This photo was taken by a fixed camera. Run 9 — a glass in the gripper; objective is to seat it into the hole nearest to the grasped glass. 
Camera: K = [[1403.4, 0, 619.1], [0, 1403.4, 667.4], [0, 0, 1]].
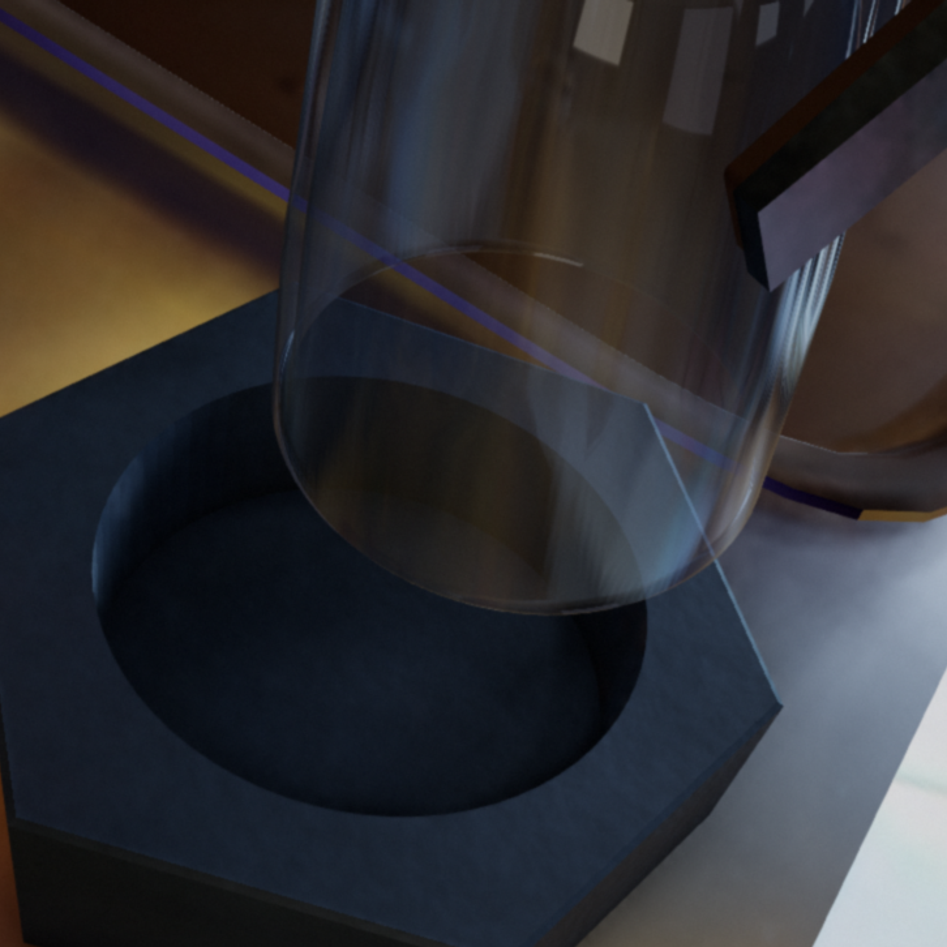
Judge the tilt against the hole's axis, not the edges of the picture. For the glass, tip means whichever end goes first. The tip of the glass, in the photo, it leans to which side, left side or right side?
right
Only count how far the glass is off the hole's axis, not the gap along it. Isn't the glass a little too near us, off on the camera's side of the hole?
No
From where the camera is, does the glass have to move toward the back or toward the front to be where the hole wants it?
front
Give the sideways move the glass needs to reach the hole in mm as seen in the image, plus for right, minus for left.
-14 mm
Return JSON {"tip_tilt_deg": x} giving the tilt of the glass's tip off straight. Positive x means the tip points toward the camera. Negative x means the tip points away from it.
{"tip_tilt_deg": -3}
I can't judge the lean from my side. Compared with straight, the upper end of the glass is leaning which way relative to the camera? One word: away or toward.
toward
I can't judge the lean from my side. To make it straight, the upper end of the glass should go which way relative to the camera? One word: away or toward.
away
